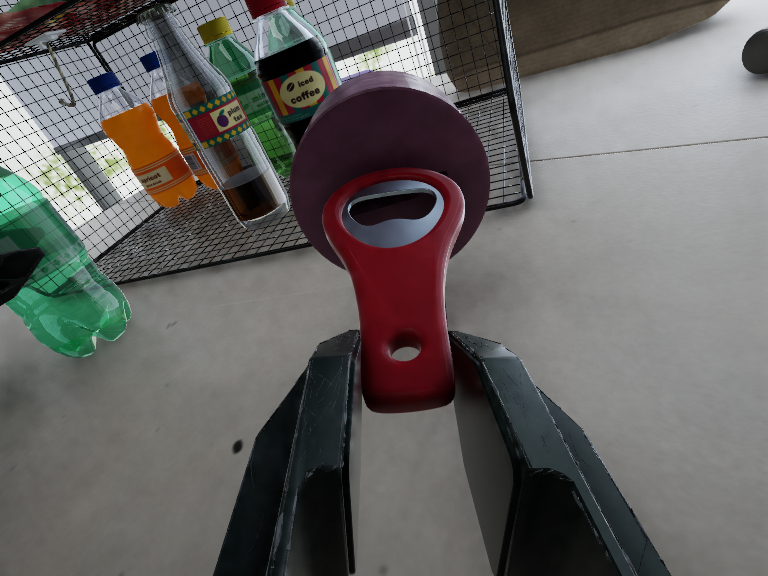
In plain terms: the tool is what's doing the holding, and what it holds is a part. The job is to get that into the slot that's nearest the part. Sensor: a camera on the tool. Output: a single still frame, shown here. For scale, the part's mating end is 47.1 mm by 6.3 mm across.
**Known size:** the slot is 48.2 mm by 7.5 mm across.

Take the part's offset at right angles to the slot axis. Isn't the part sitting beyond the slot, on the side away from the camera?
No
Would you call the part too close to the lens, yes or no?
Yes
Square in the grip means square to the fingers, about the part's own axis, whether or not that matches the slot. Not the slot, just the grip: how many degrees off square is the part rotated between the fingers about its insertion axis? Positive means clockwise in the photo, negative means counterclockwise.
-8°
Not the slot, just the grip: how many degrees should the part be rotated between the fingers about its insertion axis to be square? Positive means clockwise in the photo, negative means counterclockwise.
8°
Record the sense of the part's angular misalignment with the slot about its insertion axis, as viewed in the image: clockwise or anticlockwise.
clockwise
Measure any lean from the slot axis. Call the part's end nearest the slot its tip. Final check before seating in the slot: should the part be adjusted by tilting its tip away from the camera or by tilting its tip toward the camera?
It should be adjusted by tilting its tip 11° away from the camera.
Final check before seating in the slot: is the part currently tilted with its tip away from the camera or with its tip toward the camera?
It is tilted with its tip 11° toward the camera.
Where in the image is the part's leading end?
(389, 173)
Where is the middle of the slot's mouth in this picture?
(390, 195)
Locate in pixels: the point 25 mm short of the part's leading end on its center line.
(392, 211)
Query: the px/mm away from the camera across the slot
2.4
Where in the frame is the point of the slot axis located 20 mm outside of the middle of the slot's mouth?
(392, 216)
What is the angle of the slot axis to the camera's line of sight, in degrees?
21
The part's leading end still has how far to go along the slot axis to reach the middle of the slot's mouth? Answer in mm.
3.2 mm
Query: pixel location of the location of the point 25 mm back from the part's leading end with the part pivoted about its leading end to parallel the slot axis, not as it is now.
(392, 198)
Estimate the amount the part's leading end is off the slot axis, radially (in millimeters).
10.1
